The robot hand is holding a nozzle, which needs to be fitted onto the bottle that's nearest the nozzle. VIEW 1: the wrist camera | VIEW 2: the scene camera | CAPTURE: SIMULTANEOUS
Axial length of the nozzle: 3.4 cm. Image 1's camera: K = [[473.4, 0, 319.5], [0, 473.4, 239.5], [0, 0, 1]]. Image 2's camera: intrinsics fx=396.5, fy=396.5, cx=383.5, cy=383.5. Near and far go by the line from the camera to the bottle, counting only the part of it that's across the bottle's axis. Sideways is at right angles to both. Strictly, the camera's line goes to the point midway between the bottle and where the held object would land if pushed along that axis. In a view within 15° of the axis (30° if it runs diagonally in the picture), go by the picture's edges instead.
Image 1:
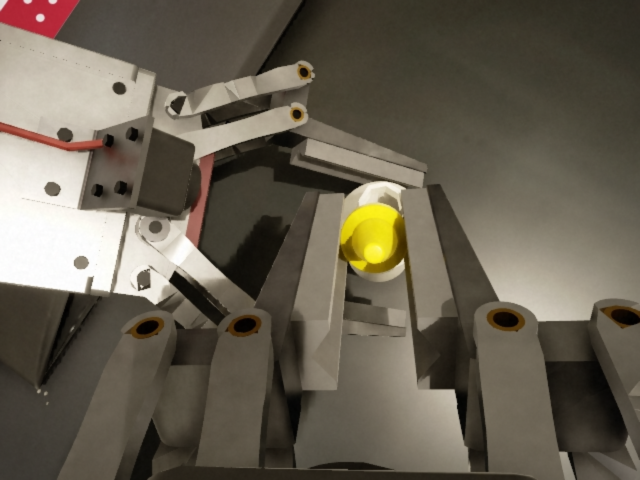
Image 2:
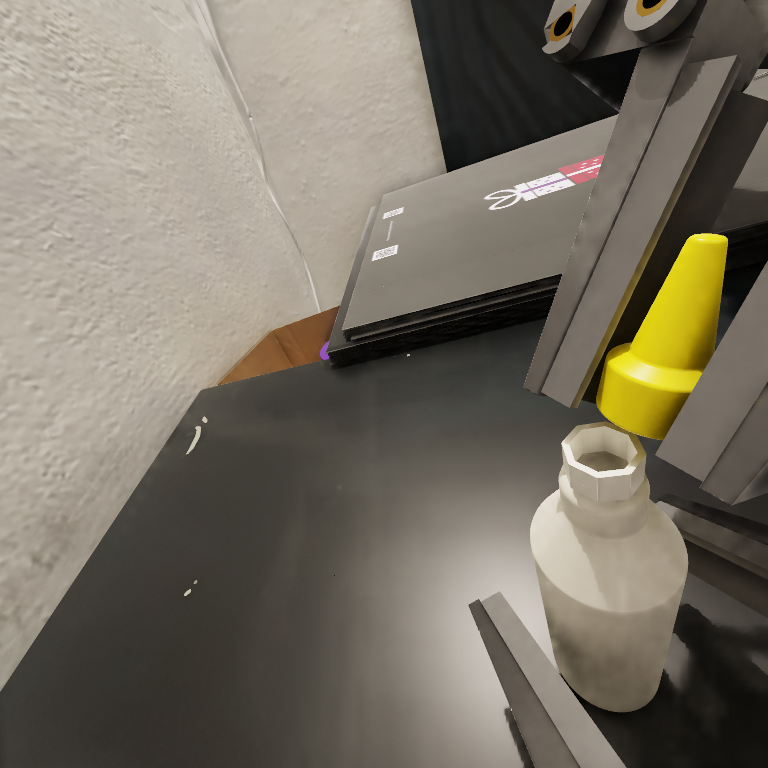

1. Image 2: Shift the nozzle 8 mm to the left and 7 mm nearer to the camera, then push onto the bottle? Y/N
No. Tilt the nozzle's upper end 10 degrees to the left and 13 degrees nearer to the camera, pivoting on its bottom. Then make that move, and push it straight on.
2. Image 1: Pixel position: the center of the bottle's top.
(382, 204)
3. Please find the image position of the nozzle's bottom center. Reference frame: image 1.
(374, 234)
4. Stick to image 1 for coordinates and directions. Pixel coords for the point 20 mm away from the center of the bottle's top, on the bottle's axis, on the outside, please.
(383, 189)
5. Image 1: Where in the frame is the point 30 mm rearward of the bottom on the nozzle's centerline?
(374, 250)
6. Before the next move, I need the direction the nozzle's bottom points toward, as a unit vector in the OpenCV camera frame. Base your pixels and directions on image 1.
[0.12, -0.15, 0.98]
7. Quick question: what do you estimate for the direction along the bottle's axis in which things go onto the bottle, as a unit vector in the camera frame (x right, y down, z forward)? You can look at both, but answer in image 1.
[0.11, 0.14, 0.98]
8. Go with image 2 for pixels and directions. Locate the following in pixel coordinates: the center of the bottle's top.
(601, 448)
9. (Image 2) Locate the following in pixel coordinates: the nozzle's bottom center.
(650, 412)
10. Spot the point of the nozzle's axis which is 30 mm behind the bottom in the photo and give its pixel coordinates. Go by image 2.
(700, 261)
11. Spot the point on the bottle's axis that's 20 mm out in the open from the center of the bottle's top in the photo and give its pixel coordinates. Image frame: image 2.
(601, 374)
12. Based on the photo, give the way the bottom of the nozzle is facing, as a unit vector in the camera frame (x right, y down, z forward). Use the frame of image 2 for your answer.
[0.06, 0.86, 0.50]
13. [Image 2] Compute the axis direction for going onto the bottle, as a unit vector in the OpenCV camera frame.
[0.32, 0.75, 0.57]
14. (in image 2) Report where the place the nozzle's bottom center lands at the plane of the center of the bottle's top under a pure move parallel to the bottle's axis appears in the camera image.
(648, 427)
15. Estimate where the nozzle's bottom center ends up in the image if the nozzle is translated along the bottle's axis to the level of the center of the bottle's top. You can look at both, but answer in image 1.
(374, 236)
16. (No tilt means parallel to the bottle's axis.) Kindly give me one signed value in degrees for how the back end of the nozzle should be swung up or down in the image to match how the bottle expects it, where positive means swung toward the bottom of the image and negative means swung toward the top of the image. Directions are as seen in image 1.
-16°
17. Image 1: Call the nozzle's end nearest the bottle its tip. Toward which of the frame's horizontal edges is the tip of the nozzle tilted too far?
Toward the top edge
